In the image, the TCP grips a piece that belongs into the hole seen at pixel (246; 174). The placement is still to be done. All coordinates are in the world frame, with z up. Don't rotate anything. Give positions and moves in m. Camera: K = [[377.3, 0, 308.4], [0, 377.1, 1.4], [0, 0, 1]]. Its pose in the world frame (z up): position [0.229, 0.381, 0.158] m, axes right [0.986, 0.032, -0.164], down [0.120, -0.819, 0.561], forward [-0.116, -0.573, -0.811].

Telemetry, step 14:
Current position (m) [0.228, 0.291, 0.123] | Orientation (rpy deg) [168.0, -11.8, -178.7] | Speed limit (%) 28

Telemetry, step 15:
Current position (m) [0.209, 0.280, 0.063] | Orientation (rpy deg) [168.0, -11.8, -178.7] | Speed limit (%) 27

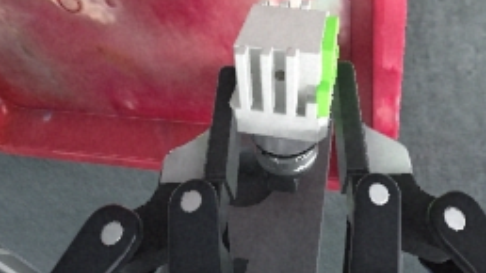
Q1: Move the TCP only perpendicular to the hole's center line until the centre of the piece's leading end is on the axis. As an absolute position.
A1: [0.190, 0.280, 0.060]
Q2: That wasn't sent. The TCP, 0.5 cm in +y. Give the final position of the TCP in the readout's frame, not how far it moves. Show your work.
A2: Now at [0.209, 0.280, 0.063]
Move by [0.000, 0.005, 0.000]
x: 0.209 + 0.000 = 0.209
y: 0.280 + 0.005 = 0.285
z: 0.063 + 0.000 = 0.063
Answer: [0.209, 0.285, 0.063]
